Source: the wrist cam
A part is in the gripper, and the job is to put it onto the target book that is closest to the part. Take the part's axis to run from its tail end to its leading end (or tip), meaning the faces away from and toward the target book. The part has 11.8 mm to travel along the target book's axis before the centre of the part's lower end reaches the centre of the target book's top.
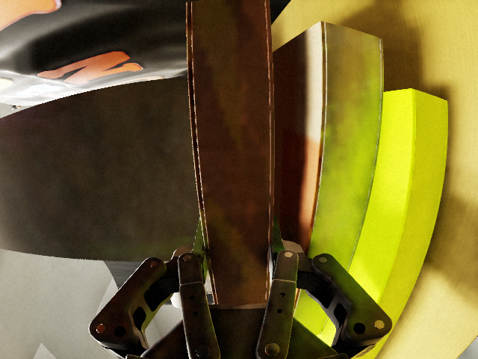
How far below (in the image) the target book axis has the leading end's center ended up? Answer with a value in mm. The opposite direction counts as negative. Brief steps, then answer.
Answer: Leading end at [253, 190], target book at [268, 191]
Gap along the axis ≈ 11.8 mm
Pushed straight on, it lands at [265, 189]
Its miss has a component of 2.3 px toward the top of the picture
Scale that way ≈ 1.08 px/mm
Offset = 2.3 / 1.08 = 2.1 mm
=> -2.1
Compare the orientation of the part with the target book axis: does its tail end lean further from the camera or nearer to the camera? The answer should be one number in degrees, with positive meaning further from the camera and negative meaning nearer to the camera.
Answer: 4
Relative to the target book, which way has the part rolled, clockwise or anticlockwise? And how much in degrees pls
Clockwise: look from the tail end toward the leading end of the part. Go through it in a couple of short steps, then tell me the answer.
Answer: Across its leading end, its midline runs from [248, 42] to [253, 289]
Matched to the target book, that would run from [249, 41] to [253, 288]
So it's rolled about 1° anticlockwise
=> anticlockwise, 1°
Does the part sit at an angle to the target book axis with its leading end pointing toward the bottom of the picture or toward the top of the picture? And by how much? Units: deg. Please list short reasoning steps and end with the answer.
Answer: Leading end at [253, 190]
30 mm back along its center line: [221, 192]
If it were straight, that would be at [221, 192]
The difference has a component of 0.1 px toward the top of the picture
At about 1.07 px/mm, that's 0.1 / 1.07 = 0.1 mm
Its tail end leans asin(0.1 / 30) = 0° that way
=> 0°
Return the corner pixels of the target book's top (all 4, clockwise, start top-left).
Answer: [250, 67], [320, 19], [282, 344], [250, 243]
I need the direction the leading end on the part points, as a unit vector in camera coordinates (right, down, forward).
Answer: [1.00, -0.06, 0.06]
